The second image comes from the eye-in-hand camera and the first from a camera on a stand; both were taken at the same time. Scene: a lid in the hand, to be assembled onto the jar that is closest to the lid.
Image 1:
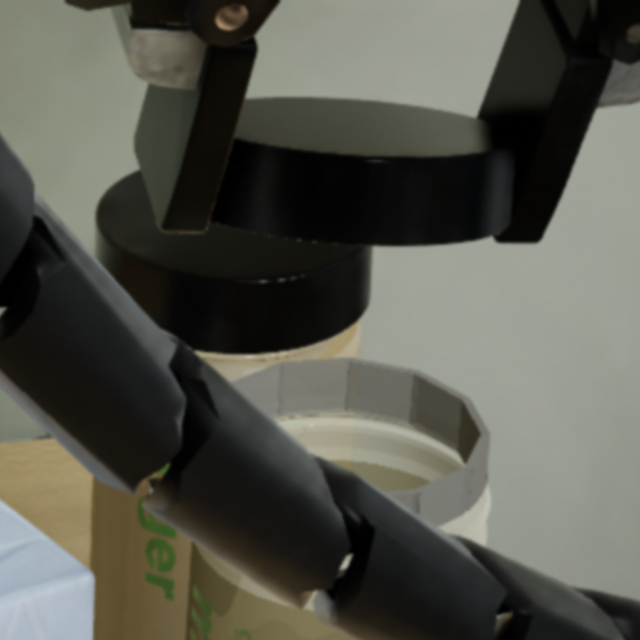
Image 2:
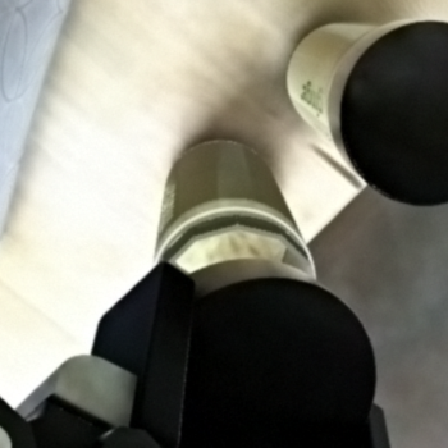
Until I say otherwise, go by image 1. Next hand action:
Swing the lid's back end 15 deg toward the viewer, pivoting on its leading end. Move the lid 2.9 mm to the right and 0.7 mm away from the viewer. Then push it straight on.
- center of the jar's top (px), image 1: x=348, y=425
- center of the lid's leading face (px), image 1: x=344, y=210
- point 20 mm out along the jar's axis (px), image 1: x=356, y=313
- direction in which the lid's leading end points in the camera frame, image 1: [-0.06, 0.97, 0.23]
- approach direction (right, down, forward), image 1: [-0.04, 0.88, 0.48]
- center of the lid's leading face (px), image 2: x=241, y=375
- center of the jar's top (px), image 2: x=237, y=304
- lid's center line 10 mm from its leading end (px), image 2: x=258, y=396
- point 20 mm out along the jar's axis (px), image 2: x=243, y=341
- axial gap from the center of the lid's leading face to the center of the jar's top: 37.9 mm
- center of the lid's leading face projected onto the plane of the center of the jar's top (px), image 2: x=229, y=297
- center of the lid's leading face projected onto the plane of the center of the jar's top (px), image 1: x=329, y=426
